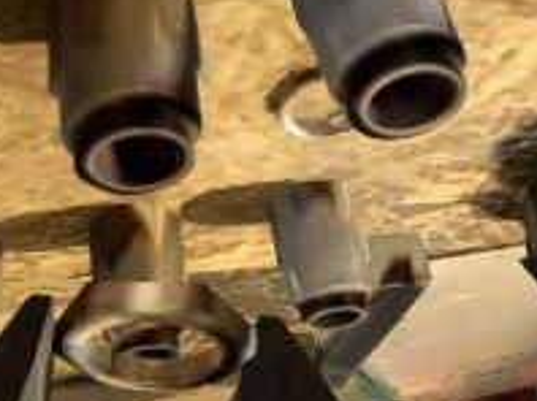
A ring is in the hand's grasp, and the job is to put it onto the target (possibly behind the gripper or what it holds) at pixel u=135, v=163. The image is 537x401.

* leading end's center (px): (153, 330)
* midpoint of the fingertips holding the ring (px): (152, 335)
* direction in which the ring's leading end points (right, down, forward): [0.05, -0.89, 0.46]
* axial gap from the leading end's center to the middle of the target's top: 34 mm
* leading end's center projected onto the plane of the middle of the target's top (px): (133, 131)

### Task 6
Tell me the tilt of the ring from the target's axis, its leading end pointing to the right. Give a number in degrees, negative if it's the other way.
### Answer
8

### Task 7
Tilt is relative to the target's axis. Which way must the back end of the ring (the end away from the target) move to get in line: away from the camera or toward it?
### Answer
Away from the camera

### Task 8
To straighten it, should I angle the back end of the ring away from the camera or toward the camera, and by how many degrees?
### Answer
Away from the camera, 7 degrees

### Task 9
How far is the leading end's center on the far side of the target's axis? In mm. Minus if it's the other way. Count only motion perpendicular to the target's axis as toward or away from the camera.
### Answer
-9
